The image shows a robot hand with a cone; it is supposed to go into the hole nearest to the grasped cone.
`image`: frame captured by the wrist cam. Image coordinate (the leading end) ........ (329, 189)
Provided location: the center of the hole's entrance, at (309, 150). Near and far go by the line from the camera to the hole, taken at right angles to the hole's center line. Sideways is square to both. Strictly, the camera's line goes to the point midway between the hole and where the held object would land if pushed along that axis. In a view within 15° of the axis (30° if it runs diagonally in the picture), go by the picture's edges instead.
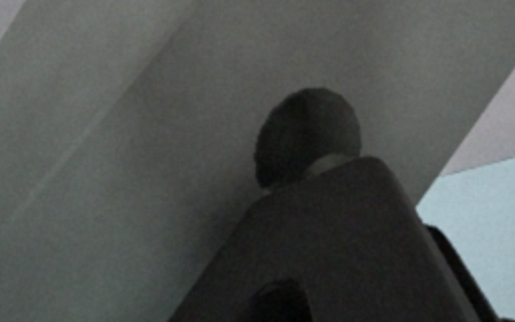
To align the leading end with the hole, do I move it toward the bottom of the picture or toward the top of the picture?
Up
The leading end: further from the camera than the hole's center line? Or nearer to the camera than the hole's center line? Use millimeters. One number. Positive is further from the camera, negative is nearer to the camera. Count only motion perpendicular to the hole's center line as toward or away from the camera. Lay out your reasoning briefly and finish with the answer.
Leading end at (329, 189), hole at (309, 150)
Gap along the axis ≈ 1.1 mm
Pushed straight in, it lands at (323, 186)
Its miss has a component of 26.4 px further from the camera
Scale that way ≈ 7.89 px/mm
Offset = 26.4 / 7.89 = 3.3 mm
=> 3.3
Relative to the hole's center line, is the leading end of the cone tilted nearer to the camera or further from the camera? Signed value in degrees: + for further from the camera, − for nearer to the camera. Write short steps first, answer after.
Leading end at (329, 189)
10 mm back along its center line: (379, 232)
If it were straight, that would be at (391, 217)
The difference has a component of 4.8 px nearer to the camera
At about 8.13 px/mm, that's 4.8 / 8.13 = 0.6 mm
Its rear end leans asin(0.6 / 10) = 3° that way, so its leading end points further from the camera
=> 3
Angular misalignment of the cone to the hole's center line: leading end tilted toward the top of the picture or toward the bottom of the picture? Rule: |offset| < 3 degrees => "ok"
Up
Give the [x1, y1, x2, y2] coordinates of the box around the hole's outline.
[254, 87, 361, 214]
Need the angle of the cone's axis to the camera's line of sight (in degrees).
37
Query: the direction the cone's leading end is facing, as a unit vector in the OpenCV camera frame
[-0.42, -0.26, 0.87]
